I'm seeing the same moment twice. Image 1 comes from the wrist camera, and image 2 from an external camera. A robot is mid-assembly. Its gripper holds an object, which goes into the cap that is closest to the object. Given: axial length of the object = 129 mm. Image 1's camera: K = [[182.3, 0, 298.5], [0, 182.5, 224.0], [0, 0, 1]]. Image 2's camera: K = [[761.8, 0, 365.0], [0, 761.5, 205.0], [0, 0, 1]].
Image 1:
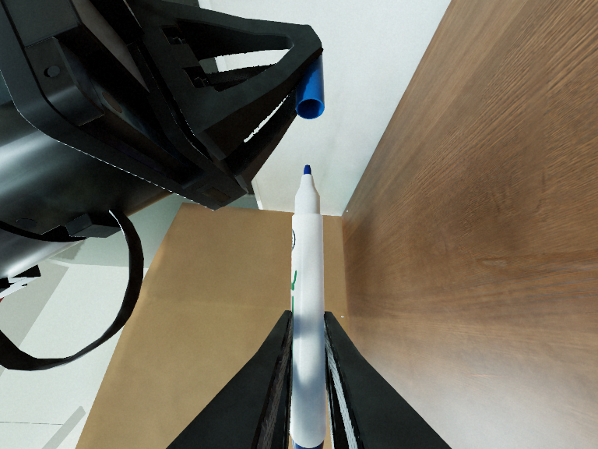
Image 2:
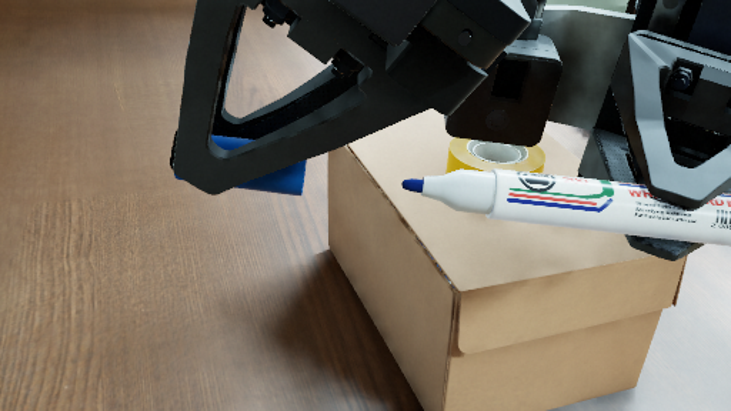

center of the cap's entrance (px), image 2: (304, 171)
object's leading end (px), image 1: (307, 164)
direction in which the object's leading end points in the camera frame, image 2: [-0.99, -0.11, -0.06]
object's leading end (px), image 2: (401, 183)

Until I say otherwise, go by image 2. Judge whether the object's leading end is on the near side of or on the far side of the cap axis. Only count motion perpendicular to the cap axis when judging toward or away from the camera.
near side

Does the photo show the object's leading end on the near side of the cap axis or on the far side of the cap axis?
near side
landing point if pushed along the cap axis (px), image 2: (304, 171)
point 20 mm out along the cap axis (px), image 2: (369, 179)
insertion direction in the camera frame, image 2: [-0.99, -0.12, -0.06]
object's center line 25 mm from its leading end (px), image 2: (482, 192)

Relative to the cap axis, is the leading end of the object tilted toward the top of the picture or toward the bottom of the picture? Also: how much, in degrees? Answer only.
1° down
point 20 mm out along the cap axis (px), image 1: (310, 144)
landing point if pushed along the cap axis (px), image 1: (306, 113)
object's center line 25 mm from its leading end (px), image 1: (307, 211)
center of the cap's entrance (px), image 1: (310, 109)

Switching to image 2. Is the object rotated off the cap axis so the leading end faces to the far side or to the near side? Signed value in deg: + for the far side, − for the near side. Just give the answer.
0
